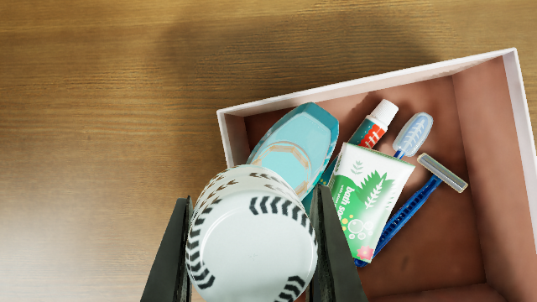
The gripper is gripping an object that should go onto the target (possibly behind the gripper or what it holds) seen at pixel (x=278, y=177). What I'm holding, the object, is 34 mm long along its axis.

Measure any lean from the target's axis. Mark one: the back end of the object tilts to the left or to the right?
right
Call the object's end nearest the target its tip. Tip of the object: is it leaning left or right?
Left.
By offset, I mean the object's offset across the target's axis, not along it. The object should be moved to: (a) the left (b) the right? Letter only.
b
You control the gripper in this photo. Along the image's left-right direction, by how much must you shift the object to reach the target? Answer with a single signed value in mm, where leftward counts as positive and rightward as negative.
-7.2 mm
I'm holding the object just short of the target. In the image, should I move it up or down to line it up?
up
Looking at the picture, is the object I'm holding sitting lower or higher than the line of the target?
lower
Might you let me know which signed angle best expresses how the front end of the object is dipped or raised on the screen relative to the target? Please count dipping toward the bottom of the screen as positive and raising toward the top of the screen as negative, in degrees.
-3.2°
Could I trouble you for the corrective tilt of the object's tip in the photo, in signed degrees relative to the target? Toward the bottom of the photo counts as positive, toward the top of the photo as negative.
+3.2°
